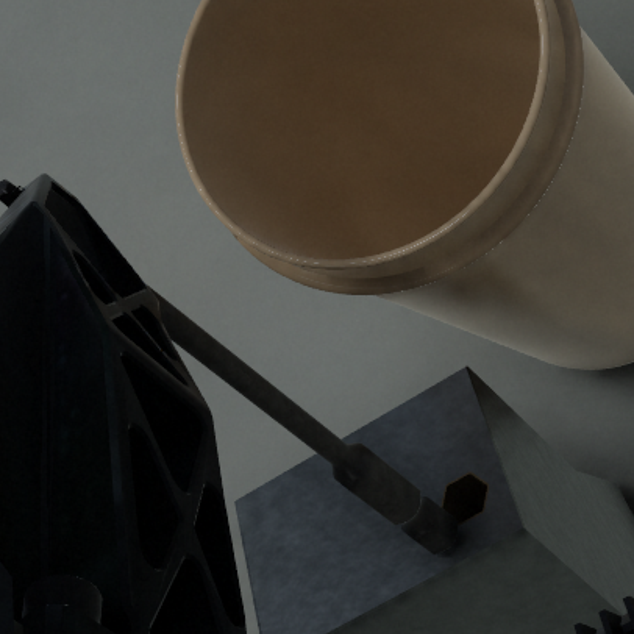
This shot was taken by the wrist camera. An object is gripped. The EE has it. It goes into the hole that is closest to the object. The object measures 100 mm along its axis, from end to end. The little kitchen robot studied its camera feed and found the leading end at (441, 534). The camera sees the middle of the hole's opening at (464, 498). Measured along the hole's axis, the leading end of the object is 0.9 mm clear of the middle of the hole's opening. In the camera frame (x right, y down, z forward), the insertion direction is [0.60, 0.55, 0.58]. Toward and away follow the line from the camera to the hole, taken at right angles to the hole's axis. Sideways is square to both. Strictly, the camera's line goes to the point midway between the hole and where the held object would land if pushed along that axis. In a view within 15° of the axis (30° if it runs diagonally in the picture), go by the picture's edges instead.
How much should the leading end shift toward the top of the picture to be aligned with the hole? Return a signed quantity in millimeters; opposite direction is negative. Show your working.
Leading end at (441, 534), hole at (464, 498)
Gap along the axis ≈ 0.9 mm
Pushed straight in, it lands at (444, 537)
Its miss has a component of 42.9 px toward the bottom of the picture
Scale that way ≈ 6.59 px/mm
Offset = 42.9 / 6.59 = 6.5 mm
So: 6.5

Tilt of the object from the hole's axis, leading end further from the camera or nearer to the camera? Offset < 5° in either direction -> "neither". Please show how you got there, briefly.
If it were straight, the object would be seen about 39° from end-on
It's seen about 38° from end-on
Its rear end leans 39 - 38 = 1° nearer to the camera, so its leading end points further from the camera
So: neither

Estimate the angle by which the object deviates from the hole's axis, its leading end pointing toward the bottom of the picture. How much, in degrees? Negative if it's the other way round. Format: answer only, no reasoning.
-1
